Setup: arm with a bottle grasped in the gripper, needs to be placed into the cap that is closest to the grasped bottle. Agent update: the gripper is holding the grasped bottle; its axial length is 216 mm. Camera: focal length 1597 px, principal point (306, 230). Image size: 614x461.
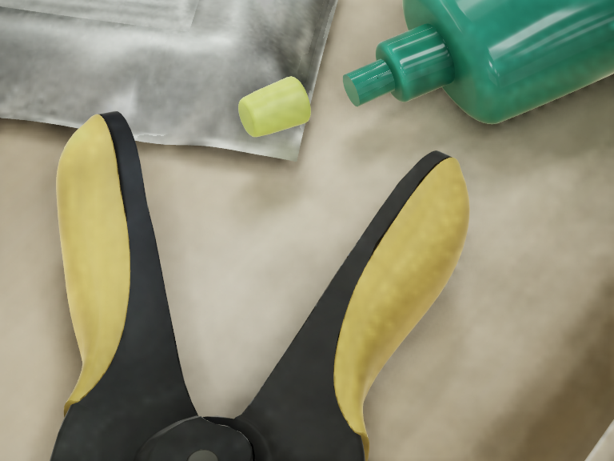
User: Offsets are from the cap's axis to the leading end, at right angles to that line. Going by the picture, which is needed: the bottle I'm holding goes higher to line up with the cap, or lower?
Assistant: higher
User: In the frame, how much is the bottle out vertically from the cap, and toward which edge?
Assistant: 2 mm, toward the bottom edge
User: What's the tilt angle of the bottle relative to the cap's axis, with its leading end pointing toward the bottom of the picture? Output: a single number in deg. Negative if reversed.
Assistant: 3
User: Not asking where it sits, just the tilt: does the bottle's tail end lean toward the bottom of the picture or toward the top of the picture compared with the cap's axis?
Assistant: up
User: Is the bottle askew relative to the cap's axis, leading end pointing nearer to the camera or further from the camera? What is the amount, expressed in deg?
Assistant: 5 degrees further
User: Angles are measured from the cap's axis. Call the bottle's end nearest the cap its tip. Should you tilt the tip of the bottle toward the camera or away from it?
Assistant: toward
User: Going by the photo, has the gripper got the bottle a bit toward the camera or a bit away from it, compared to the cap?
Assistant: A bit away from the camera, 3 mm.
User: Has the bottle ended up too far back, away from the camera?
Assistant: Yes
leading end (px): (351, 90)
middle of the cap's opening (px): (300, 98)
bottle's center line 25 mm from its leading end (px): (438, 52)
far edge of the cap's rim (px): (293, 101)
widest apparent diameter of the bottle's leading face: 35 px
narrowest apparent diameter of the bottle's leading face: 10 px
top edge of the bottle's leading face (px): (344, 74)
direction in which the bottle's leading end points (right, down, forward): [-0.88, 0.40, -0.24]
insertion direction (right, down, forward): [-0.88, 0.35, -0.34]
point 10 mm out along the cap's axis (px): (336, 85)
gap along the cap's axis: 15 mm
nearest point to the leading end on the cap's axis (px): (352, 79)
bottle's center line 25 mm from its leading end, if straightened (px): (436, 59)
